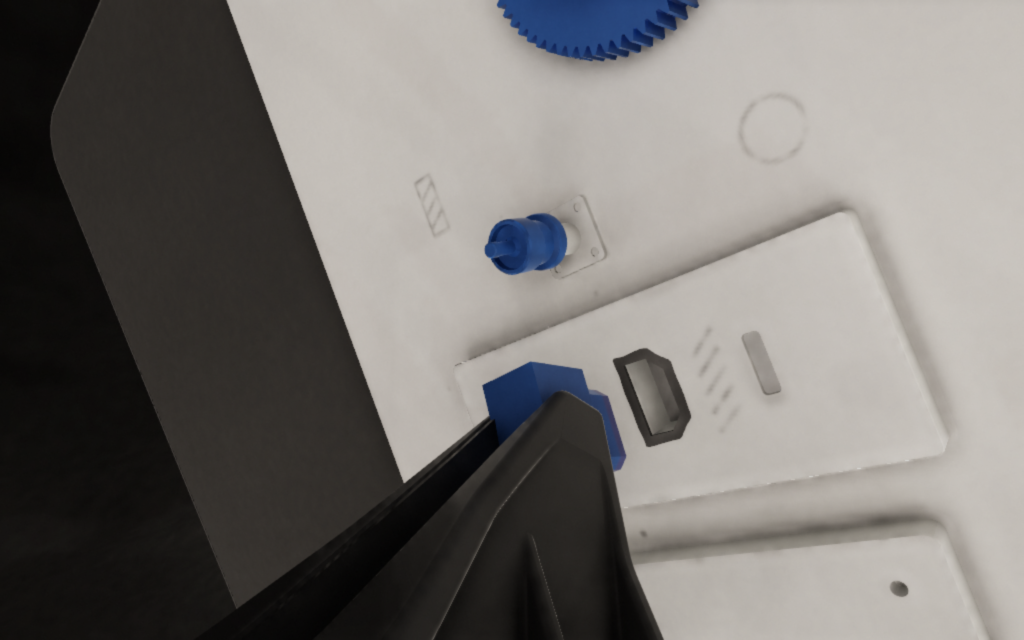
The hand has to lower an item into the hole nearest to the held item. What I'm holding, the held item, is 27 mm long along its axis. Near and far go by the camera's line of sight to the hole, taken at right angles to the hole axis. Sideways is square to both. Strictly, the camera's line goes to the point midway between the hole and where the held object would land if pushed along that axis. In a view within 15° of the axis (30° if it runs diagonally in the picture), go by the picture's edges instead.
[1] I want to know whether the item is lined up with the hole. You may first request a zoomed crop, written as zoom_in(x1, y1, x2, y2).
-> zoom_in(560, 240, 820, 500)
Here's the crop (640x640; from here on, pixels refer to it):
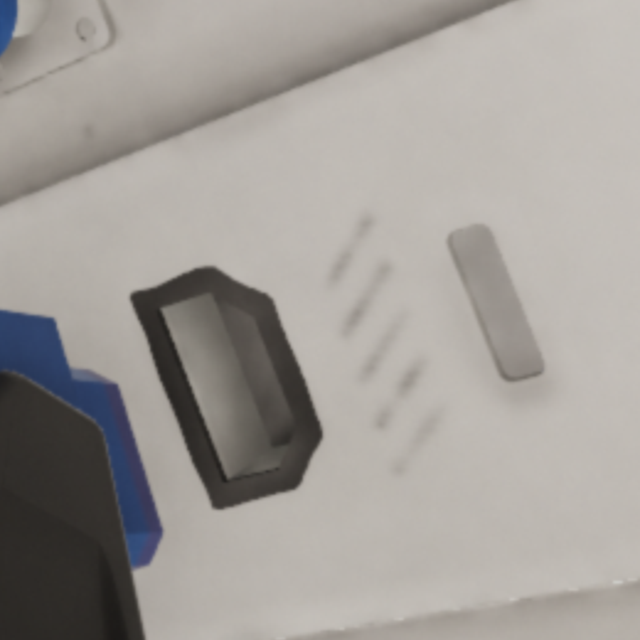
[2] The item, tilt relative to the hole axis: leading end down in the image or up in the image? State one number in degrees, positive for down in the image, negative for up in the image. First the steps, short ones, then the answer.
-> Leading end at (101, 472)
10 mm back along its center line: (33, 471)
If it were straight, that would be at (37, 512)
The difference has a component of 37.0 px up in the image
At about 13.14 px/mm, that's 37.0 / 13.14 = 2.8 mm
Its tail end leans asin(2.8 / 10) = 16° that way, so its leading end points down in the image
=> 16
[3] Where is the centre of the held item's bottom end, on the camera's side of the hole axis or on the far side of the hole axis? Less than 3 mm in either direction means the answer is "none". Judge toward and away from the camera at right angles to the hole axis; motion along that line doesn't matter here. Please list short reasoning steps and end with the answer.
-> Leading end at (101, 472), hole at (231, 384)
Gap along the axis ≈ 31.7 mm
Pushed straight in, it lands at (265, 370)
Its miss has a component of 35.8 px towards the camera
Scale that way ≈ 8.93 px/mm
Offset = 35.8 / 8.93 = 4.0 mm
=> camera's side
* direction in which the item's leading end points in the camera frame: [0.62, 0.14, 0.77]
